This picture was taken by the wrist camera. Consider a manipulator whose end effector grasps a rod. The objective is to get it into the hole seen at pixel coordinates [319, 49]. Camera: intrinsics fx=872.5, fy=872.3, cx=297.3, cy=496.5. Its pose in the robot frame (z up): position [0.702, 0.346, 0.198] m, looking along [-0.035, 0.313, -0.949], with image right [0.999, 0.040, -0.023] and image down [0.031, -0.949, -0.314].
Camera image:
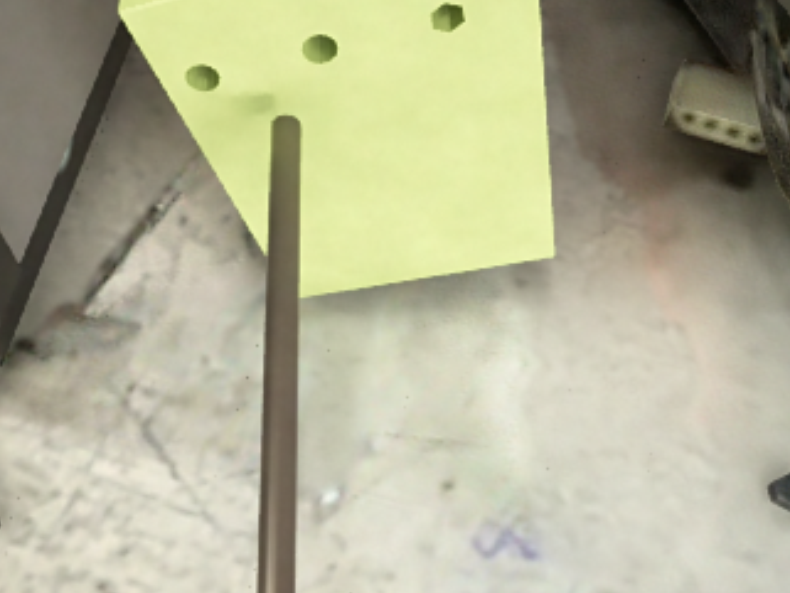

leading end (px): [286, 126]
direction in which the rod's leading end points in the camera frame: [0.01, -0.92, 0.38]

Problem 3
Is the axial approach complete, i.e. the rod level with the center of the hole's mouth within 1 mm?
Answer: no
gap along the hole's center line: 7.7 mm
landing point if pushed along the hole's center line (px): [286, 91]

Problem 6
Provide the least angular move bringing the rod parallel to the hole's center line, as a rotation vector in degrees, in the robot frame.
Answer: [4, 0, 0]

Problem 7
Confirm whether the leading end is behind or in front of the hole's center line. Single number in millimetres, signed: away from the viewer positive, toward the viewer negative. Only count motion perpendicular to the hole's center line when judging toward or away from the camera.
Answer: 9.6

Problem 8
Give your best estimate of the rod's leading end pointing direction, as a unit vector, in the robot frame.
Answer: [-0.03, 1.00, -0.07]

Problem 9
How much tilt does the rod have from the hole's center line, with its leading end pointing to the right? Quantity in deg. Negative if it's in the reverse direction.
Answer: 0

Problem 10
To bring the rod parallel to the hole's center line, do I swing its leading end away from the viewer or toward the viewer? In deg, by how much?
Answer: 4° toward

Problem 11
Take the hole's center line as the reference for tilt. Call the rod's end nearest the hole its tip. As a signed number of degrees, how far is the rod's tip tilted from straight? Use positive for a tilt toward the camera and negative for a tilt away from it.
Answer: -4°

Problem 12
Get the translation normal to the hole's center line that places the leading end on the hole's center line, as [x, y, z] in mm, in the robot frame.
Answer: [6.0, 0.2, 9.5]

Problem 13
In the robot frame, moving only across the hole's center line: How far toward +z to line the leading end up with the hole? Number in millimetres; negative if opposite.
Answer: 9.5
